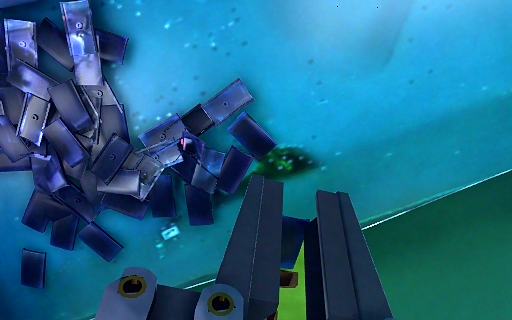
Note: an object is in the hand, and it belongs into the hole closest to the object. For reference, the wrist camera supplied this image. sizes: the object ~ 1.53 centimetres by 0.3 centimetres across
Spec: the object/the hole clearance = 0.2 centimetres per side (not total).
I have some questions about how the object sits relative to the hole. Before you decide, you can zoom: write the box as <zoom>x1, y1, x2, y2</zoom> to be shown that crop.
<zoom>230, 190, 350, 310</zoom>
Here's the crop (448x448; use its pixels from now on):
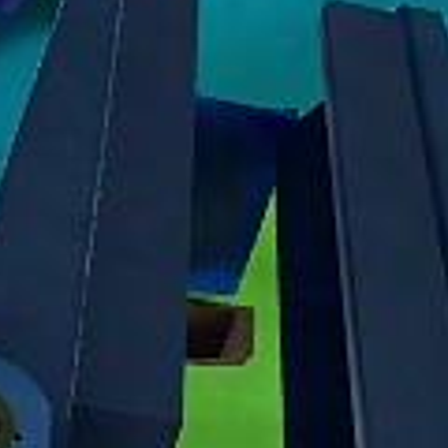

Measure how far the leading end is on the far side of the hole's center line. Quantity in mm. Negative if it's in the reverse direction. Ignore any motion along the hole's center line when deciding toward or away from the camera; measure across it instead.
+4

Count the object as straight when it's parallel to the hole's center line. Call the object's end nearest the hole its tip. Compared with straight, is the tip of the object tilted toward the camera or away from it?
The tip is tilted 13° toward the camera.

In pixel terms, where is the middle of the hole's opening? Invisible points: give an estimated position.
(154, 325)

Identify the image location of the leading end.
(171, 281)

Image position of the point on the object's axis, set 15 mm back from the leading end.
(200, 188)

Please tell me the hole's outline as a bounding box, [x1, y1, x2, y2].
[72, 288, 236, 358]

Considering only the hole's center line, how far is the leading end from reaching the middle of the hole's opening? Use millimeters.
3 mm

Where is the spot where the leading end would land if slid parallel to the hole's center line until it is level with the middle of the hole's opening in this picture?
(167, 295)
